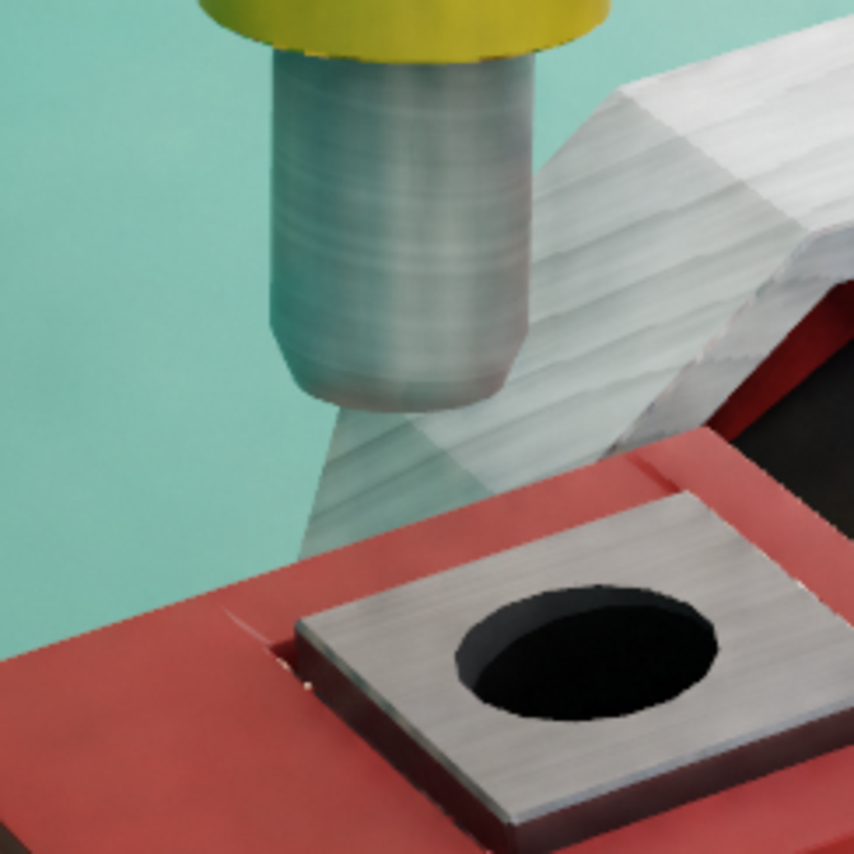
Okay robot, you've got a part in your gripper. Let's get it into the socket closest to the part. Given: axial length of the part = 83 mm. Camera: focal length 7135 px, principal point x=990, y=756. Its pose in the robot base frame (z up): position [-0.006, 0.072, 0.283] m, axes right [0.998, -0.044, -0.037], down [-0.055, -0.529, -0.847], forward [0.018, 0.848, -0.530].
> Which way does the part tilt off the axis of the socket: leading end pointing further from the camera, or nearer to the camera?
nearer

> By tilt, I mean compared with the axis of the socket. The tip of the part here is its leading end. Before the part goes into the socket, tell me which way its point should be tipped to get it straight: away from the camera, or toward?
Away

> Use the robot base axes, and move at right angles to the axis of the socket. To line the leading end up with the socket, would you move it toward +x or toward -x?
+x

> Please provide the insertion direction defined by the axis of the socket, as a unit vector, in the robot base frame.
[0.00, 0.00, -1.00]

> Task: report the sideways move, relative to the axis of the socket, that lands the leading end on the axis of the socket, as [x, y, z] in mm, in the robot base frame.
[8.9, 2.9, 0.0]
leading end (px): x=398, y=377
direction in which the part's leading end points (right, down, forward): [-0.05, 0.92, 0.38]
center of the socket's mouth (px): x=587, y=652

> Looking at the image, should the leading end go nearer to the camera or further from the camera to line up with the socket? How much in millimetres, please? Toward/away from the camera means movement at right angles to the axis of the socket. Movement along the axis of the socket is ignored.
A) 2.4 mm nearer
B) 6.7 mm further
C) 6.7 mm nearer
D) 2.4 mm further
D

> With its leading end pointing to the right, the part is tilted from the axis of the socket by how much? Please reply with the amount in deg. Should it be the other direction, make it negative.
-5.7
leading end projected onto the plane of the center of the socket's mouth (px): x=427, y=688
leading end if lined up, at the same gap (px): x=562, y=342
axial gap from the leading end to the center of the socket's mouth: 19.8 mm

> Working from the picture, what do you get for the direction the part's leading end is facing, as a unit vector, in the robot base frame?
[-0.09, -0.16, -0.98]
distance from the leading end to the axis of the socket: 9.3 mm
